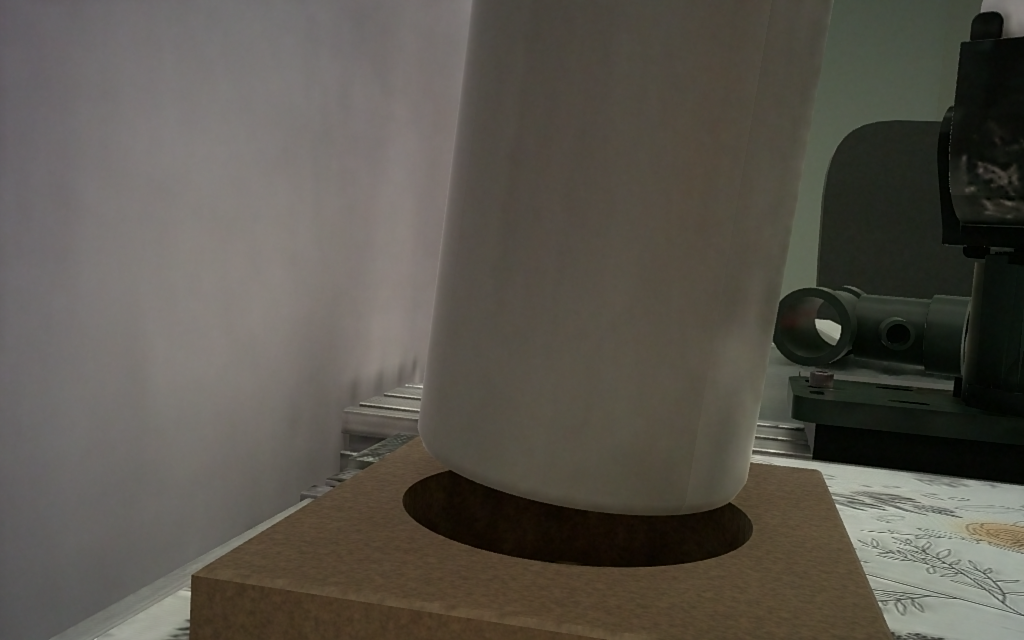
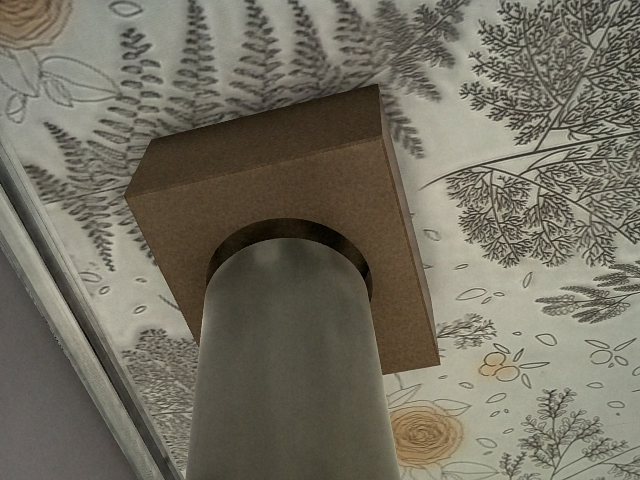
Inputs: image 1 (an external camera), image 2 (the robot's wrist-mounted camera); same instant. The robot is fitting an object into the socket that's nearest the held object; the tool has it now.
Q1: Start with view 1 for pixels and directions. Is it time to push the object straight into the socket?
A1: No. Swing the object's tail end 5° left and 3° to the far side, pivoting on its leading end. Then slide it straight in.
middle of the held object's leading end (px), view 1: [578, 456]
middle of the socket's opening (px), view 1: [575, 505]
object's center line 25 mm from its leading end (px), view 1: [603, 295]
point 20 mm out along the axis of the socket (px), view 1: [584, 376]
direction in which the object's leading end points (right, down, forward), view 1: [-0.14, 0.98, 0.14]
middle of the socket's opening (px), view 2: [289, 288]
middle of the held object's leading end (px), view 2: [286, 301]
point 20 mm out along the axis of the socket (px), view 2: [284, 330]
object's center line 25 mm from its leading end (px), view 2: [288, 359]
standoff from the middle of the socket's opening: 7 mm
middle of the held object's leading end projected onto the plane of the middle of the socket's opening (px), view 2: [288, 286]
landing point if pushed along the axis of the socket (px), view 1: [575, 504]

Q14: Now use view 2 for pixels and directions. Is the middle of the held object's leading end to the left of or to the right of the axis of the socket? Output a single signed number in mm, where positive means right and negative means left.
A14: 0

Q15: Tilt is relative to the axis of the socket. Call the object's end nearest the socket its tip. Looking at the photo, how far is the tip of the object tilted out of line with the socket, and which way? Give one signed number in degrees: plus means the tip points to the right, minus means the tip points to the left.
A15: -5°

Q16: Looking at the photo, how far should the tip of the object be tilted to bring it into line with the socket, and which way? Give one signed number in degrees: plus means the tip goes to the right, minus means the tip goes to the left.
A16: 5°

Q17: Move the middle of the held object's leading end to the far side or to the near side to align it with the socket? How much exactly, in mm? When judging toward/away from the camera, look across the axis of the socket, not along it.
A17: 0 mm
